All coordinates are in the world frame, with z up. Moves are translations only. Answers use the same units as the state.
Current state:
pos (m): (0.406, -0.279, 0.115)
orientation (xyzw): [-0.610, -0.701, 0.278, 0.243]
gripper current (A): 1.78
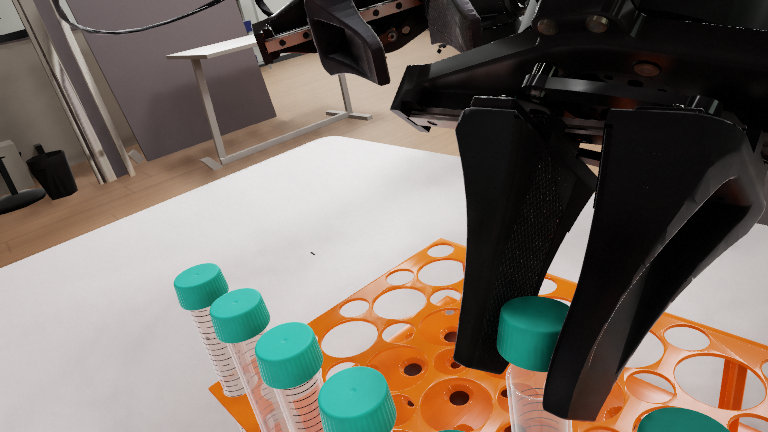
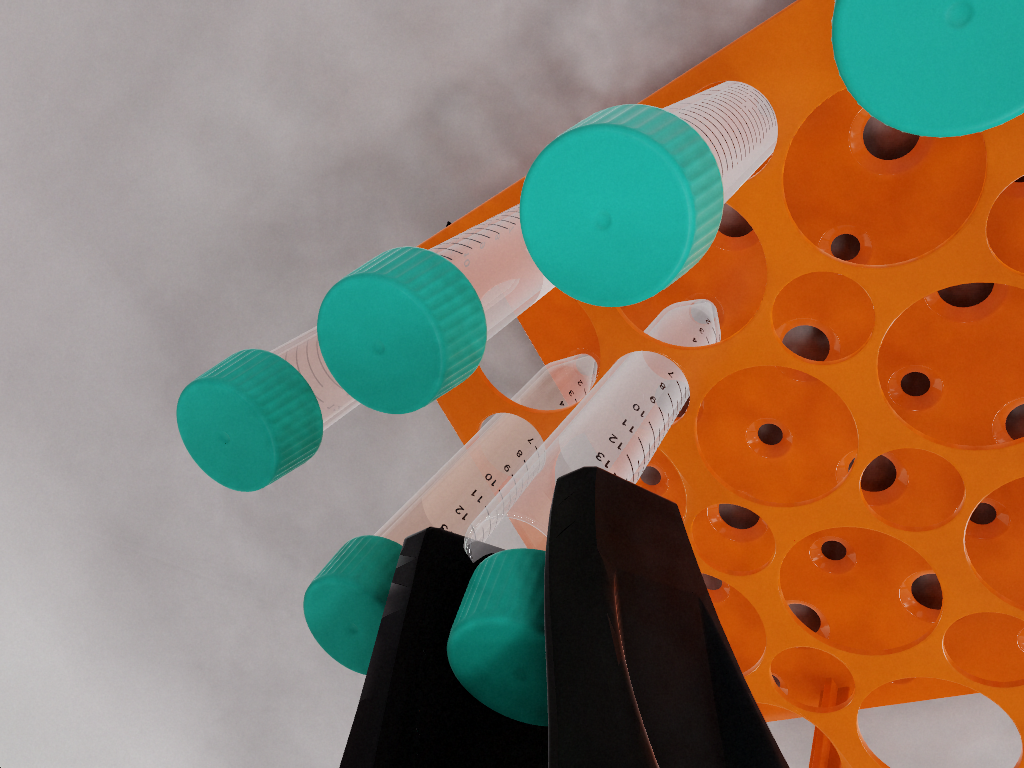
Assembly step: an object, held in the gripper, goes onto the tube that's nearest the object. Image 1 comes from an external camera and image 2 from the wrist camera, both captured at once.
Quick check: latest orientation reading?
[-0.610, -0.701, 0.278, 0.243]
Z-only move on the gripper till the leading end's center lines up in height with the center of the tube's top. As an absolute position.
(0.406, -0.279, 0.111)
